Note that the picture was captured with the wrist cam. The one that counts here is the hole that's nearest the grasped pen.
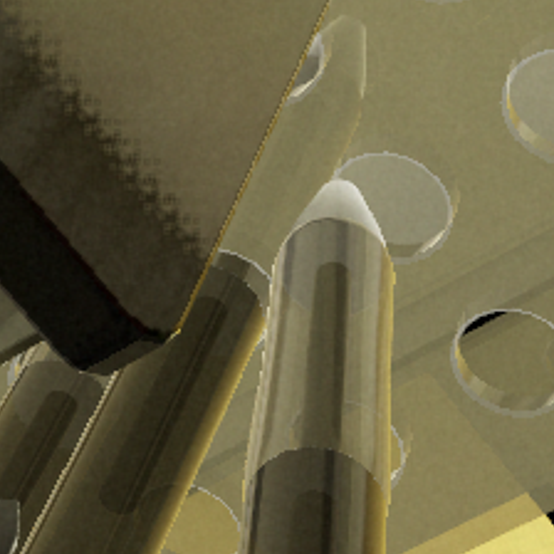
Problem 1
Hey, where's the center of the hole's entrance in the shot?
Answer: (388, 208)

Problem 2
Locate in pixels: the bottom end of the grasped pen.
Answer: (340, 193)

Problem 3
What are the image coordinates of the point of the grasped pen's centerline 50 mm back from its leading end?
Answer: (317, 475)

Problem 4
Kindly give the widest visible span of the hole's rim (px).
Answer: 119 px

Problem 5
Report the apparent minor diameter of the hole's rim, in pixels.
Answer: 99 px

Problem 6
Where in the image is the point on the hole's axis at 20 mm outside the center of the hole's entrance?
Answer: (342, 324)

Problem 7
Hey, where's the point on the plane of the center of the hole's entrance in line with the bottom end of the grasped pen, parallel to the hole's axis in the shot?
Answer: (345, 181)

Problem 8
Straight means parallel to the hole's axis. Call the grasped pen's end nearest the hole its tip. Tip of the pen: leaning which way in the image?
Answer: Left

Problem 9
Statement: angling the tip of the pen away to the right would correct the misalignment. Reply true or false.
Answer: true

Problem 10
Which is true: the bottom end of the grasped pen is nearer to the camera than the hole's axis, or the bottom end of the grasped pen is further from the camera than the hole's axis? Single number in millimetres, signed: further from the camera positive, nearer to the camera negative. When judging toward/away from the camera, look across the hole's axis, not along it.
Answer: -0.8

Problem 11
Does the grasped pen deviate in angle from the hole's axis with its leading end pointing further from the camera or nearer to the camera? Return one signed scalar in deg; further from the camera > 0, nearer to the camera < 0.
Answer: 8.5
